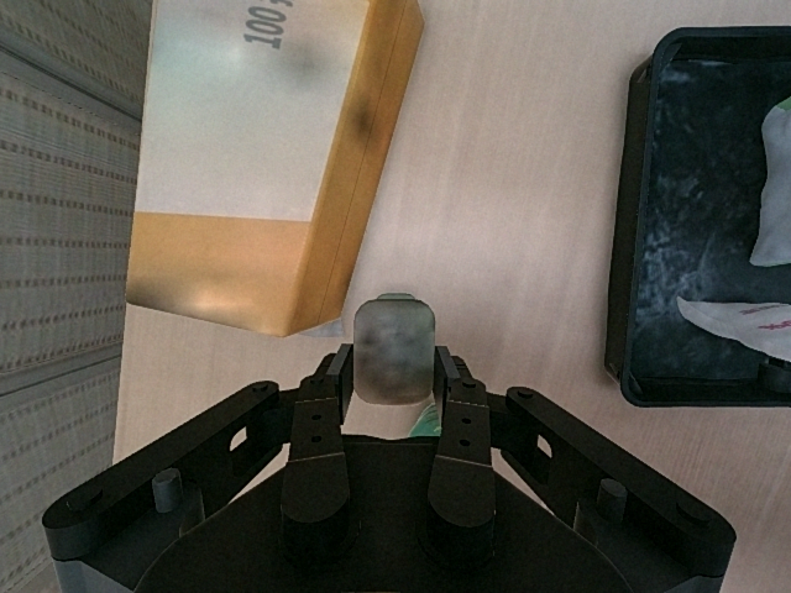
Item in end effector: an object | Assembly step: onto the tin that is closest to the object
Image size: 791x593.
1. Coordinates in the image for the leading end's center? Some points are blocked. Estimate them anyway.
[393, 351]

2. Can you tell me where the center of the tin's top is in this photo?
[395, 323]

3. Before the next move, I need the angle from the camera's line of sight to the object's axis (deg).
17.8

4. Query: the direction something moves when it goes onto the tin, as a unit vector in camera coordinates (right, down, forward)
[0.03, -0.13, 0.99]

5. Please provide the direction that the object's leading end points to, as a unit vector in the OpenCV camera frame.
[0.01, -0.13, 0.99]

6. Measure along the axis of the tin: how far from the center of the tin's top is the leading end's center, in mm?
Hard to tell when looking along the axis: probably 96 to 124 mm. A side view would settle it.

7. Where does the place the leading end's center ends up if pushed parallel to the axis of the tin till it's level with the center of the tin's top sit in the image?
[397, 309]

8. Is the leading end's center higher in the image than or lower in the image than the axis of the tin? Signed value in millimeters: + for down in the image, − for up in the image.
-13

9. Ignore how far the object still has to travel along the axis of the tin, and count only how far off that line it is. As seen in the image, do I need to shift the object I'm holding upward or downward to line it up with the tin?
downward

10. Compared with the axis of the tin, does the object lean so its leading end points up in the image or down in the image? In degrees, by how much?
0.1° up
